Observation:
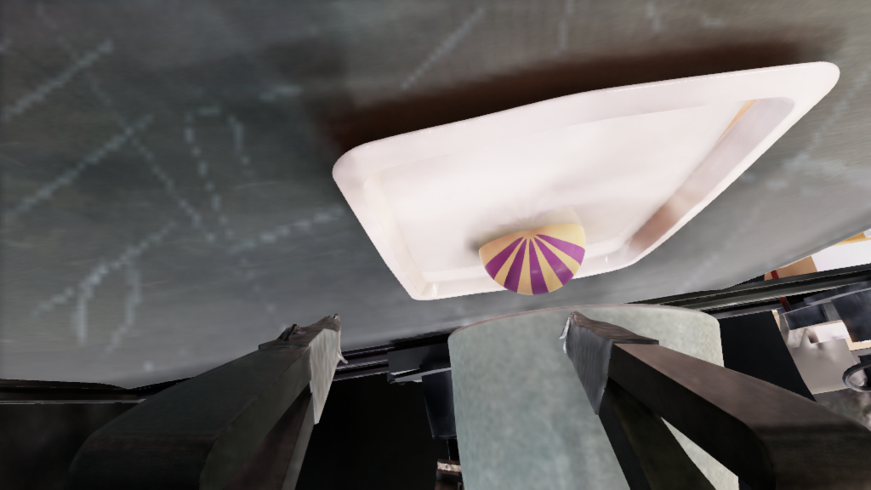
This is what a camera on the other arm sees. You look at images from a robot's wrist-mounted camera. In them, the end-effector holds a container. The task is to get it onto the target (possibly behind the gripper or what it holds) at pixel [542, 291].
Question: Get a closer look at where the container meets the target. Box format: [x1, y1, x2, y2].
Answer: [330, 30, 790, 490]
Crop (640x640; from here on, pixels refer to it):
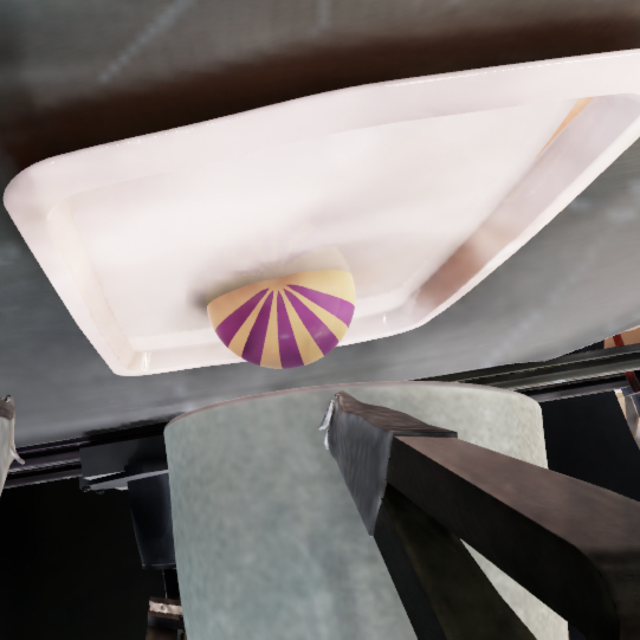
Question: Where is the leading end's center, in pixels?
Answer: (341, 423)
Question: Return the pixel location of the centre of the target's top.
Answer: (295, 364)
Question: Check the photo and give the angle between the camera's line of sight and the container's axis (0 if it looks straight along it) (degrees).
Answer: 79 degrees
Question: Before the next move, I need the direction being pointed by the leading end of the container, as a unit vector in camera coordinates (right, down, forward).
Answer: [-0.01, -0.93, 0.37]
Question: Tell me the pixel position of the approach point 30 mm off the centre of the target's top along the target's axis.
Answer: (313, 444)
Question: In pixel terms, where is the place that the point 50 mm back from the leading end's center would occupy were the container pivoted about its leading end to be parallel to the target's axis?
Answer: (377, 574)
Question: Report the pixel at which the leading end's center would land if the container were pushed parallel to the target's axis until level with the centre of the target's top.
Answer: (324, 354)
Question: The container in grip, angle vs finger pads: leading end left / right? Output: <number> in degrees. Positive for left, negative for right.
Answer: 6
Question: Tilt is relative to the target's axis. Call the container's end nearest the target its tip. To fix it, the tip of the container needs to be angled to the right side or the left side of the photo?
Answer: It needs to be angled to the left side.
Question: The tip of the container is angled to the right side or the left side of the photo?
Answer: It is angled to the right side.
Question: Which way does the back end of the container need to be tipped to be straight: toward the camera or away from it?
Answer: The back end needs to be tipped away from the camera.
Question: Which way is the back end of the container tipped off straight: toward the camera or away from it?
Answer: The back end is tipped toward the camera.
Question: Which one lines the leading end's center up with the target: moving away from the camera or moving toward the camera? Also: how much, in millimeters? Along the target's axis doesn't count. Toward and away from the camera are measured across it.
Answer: Can't tell exactly from this view: somewhere between 3.0 mm away and 13.0 mm away. A closer look or another angle would help.
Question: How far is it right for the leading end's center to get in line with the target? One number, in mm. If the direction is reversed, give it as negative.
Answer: -11.3
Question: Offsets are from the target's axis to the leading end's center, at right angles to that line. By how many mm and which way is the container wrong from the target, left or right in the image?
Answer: 11.3 mm right
